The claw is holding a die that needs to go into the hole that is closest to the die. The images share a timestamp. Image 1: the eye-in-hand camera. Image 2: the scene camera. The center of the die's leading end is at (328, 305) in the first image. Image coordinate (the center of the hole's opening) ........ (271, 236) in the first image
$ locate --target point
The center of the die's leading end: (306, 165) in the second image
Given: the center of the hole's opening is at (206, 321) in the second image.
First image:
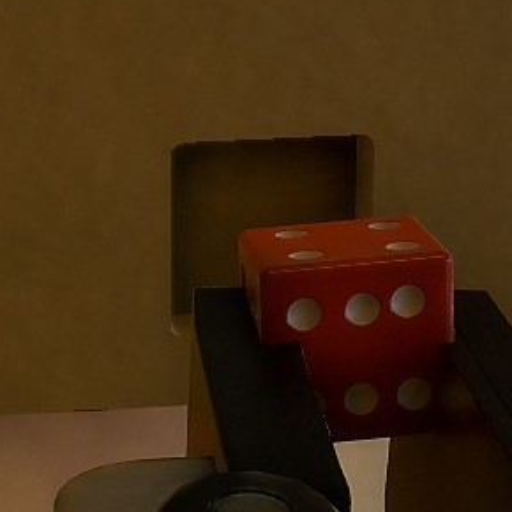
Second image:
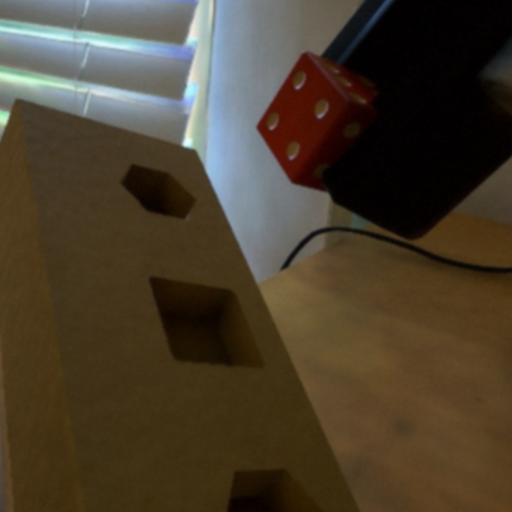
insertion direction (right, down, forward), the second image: [-0.49, 0.71, 0.51]
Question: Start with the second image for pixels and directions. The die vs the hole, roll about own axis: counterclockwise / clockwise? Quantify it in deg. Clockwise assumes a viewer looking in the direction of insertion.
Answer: 3 degrees counterclockwise
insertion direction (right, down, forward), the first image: [-0.05, -0.20, 0.98]
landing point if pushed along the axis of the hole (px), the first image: (256, 210)
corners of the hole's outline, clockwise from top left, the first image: (166, 143), (373, 134), (374, 327), (171, 337)
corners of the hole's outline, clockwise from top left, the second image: (147, 276), (233, 288), (266, 368), (173, 362)
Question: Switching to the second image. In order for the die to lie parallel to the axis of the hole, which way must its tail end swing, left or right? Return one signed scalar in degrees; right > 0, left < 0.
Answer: 1
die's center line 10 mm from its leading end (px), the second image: (342, 111)
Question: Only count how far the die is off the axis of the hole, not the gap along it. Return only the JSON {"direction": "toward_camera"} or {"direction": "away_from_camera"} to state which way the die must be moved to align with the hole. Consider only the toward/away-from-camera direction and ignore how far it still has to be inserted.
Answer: {"direction": "away_from_camera"}
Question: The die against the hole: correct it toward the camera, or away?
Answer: away
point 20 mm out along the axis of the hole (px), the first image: (306, 283)
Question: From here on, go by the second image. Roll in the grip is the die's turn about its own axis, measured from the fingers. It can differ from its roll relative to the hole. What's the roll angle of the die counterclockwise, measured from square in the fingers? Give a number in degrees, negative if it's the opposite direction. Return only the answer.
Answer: 5
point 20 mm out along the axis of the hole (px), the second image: (258, 246)
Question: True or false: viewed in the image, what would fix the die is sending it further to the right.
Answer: True
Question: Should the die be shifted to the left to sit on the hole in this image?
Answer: No
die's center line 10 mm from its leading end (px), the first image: (353, 335)
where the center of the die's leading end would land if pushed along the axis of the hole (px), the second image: (196, 326)
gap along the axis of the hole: 0.039 m
